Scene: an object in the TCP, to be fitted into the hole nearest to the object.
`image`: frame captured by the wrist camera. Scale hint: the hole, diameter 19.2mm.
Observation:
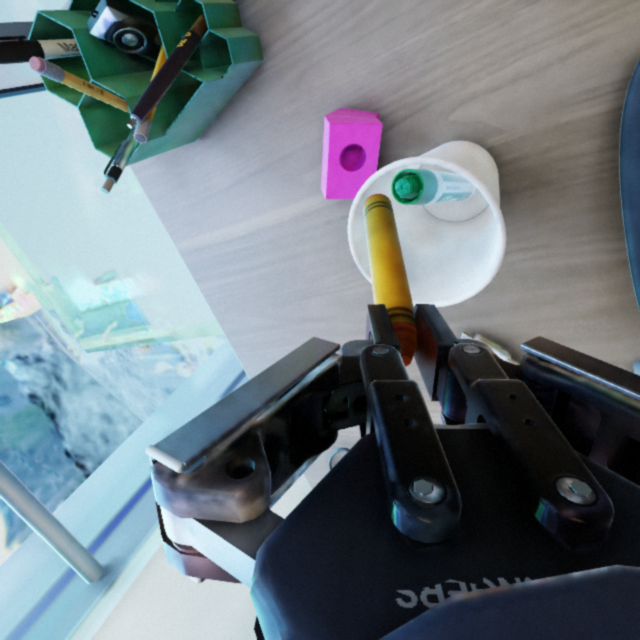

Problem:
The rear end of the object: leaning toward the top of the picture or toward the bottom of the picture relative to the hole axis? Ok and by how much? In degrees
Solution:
down, 6 deg

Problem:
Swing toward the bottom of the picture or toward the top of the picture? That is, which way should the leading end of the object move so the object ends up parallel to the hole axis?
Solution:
down

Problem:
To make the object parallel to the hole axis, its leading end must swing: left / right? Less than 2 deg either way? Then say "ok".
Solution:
left

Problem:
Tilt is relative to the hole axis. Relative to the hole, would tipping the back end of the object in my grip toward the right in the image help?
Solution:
Yes

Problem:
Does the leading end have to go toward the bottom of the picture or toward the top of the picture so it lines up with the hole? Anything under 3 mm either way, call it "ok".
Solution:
ok

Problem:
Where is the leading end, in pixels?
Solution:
(377, 206)

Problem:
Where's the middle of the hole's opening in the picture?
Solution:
(352, 158)

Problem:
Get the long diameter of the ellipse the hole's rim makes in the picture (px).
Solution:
29 px

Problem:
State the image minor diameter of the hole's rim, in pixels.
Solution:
26 px

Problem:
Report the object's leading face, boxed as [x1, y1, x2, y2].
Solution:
[363, 193, 391, 218]

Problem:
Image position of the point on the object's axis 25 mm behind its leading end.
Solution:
(381, 230)

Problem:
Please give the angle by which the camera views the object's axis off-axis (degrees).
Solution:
30 deg

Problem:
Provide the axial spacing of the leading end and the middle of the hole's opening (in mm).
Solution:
80.5 mm

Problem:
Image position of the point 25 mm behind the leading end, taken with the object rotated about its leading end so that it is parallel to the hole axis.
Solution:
(389, 225)

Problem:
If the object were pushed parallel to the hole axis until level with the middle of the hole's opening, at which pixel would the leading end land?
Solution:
(348, 159)

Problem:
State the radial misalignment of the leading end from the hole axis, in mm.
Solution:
3.2 mm
